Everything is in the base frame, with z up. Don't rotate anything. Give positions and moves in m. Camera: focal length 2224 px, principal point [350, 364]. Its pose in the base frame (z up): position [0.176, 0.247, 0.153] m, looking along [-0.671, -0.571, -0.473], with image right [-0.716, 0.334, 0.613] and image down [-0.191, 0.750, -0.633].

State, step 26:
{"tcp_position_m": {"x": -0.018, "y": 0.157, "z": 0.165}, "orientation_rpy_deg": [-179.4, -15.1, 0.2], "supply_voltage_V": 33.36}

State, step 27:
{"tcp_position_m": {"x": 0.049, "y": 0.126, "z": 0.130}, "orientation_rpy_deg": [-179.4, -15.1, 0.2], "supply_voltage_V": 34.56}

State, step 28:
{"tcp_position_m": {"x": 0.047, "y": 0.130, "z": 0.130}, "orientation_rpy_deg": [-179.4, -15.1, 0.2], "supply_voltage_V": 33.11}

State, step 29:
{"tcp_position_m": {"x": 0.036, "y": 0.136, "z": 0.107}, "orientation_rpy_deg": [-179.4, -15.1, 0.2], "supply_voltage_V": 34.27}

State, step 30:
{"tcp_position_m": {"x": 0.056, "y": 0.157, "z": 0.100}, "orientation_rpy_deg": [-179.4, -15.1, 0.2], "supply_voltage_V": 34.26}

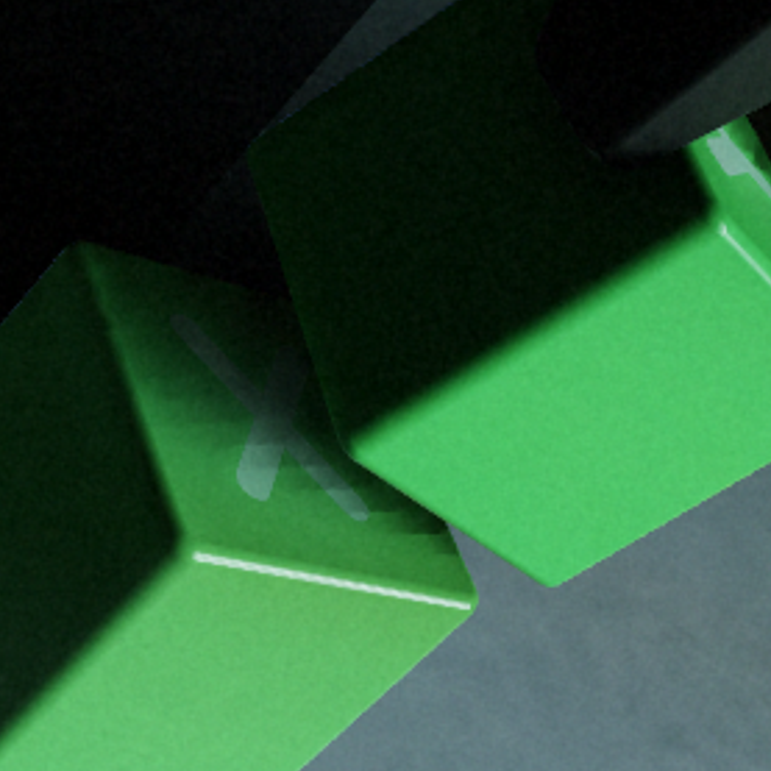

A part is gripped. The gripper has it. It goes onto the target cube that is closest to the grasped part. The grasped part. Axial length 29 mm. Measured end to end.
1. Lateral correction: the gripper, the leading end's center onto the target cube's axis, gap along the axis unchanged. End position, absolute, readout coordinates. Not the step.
{"x": 0.063, "y": 0.158, "z": 0.100}

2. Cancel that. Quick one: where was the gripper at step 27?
{"x": 0.049, "y": 0.126, "z": 0.130}

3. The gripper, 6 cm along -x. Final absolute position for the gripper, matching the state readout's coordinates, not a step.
{"x": -0.004, "y": 0.157, "z": 0.100}
